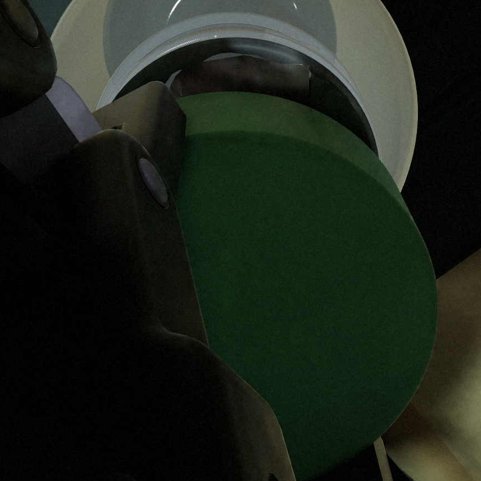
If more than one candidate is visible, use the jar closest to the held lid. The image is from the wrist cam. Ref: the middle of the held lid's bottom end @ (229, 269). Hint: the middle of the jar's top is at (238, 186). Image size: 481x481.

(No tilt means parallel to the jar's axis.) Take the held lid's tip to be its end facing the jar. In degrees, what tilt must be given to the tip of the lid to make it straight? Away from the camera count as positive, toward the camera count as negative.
+4°
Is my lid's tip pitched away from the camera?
No.
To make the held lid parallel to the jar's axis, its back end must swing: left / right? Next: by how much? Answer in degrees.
0°
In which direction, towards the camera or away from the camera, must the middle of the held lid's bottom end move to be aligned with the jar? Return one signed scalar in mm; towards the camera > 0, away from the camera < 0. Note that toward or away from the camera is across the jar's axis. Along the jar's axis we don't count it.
+12.7
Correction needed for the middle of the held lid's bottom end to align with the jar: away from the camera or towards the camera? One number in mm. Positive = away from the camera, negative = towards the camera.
-12.7
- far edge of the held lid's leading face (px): (244, 422)
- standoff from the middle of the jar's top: 4.2 mm
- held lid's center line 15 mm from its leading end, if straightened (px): (232, 313)
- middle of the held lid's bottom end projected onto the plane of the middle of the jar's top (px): (229, 259)
